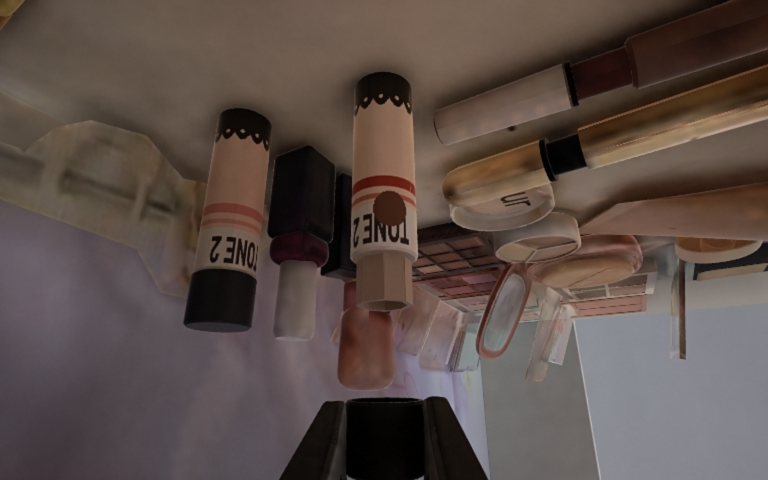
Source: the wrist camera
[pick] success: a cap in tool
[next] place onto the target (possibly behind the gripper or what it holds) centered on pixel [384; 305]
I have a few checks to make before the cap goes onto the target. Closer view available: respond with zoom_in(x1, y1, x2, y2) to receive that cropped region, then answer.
zoom_in(270, 190, 560, 480)
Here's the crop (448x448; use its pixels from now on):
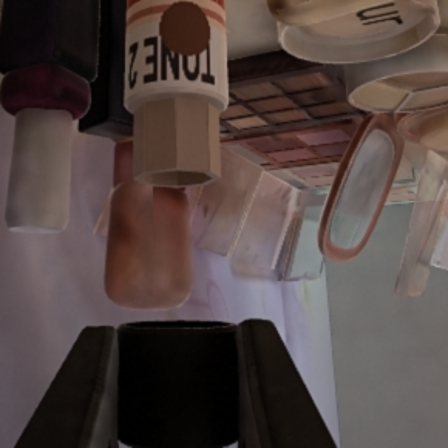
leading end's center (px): (177, 324)
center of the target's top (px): (177, 178)
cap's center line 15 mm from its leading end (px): (178, 429)
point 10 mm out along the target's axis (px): (177, 237)
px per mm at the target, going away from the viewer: 1.3
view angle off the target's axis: 78°
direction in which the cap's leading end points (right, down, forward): [-0.01, -0.96, 0.29]
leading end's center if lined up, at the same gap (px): (177, 324)
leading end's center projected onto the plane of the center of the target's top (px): (177, 176)
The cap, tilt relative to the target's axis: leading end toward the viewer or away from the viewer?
toward
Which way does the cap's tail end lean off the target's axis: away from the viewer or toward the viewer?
away
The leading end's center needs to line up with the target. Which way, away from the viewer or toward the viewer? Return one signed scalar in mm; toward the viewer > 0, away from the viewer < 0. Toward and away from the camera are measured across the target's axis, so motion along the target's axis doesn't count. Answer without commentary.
-2
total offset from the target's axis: 2 mm
